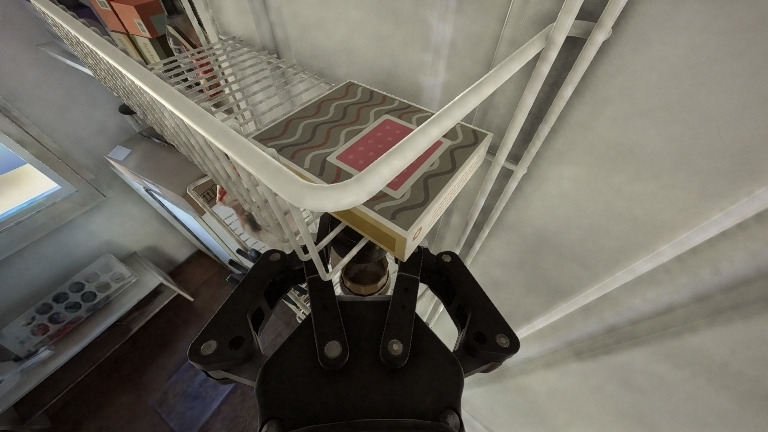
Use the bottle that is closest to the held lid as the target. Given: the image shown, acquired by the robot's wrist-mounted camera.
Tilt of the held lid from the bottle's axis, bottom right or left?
Left
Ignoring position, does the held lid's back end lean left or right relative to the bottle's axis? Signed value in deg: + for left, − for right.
-4.5
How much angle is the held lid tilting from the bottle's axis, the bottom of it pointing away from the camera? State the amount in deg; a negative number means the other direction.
0.8
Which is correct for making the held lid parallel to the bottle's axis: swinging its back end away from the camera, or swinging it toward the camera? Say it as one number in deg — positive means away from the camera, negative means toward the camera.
0.8
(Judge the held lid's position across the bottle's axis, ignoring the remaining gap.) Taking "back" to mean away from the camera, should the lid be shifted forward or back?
forward
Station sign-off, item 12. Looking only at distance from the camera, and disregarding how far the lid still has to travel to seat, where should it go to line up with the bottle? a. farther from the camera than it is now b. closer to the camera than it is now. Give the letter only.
b
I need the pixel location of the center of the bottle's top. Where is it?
(364, 264)
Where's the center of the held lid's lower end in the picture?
(361, 236)
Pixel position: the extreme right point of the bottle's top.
(388, 262)
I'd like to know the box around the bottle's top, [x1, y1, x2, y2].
[340, 244, 388, 286]
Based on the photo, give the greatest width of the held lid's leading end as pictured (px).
62
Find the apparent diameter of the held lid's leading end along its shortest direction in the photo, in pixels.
52
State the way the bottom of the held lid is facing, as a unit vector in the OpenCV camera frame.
[-0.10, 0.61, 0.78]
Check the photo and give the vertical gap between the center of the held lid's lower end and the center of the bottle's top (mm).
33
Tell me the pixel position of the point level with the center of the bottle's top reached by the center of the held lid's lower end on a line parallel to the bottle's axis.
(363, 258)
